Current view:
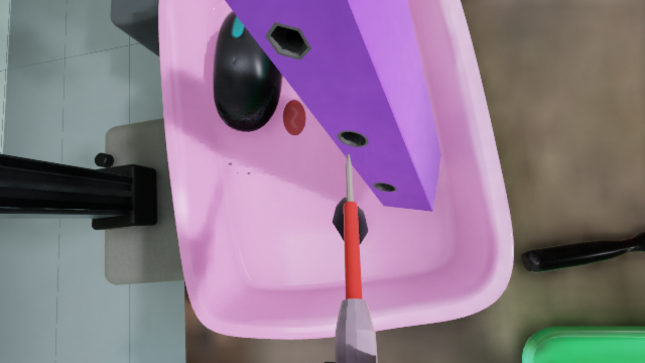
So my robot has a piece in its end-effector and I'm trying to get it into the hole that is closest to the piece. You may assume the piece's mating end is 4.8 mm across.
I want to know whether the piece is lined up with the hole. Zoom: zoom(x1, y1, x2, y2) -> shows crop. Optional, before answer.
zoom(280, 110, 420, 250)
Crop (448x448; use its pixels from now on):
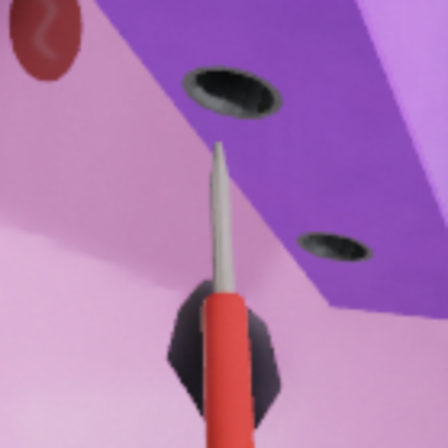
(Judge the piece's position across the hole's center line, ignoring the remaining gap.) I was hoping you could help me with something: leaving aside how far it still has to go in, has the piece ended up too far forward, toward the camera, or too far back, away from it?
back
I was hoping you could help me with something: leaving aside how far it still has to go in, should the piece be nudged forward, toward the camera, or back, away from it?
forward
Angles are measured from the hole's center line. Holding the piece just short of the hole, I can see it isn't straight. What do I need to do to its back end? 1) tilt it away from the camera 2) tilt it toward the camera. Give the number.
1
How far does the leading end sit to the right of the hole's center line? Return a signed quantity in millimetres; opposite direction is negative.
-0.1
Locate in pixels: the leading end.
[218, 144]
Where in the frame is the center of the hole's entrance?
[232, 93]
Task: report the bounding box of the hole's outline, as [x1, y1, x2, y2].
[190, 70, 274, 114]
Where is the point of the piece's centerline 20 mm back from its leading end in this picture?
[223, 286]
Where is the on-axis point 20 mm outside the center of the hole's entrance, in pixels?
[193, 247]
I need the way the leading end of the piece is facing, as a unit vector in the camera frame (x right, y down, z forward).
[0.02, -0.82, 0.57]
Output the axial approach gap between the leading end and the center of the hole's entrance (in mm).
5.5
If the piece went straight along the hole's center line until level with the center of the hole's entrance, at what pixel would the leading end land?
[228, 105]
